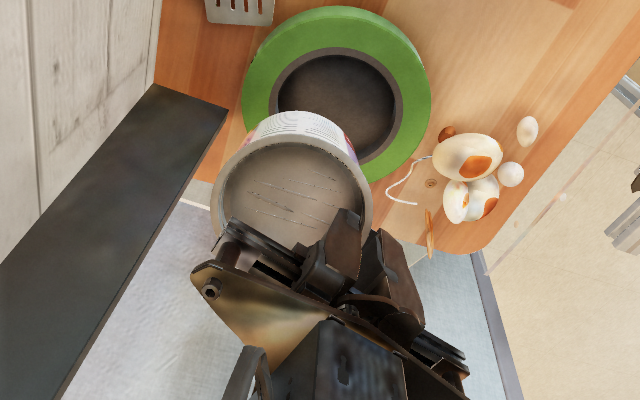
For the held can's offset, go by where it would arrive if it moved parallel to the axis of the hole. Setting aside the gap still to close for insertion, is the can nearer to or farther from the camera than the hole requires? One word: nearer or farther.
farther
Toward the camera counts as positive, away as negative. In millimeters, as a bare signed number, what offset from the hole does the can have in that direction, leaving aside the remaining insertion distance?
-17
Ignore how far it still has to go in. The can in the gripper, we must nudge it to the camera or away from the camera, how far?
To the camera, 17 mm.
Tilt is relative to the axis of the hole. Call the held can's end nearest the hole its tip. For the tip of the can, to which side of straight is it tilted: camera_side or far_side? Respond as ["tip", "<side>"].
["tip", "far_side"]
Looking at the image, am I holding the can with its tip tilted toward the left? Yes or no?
Yes
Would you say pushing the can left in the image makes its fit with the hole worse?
Yes
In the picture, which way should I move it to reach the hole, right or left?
right
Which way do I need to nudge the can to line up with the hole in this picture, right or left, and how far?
Right, 17 mm
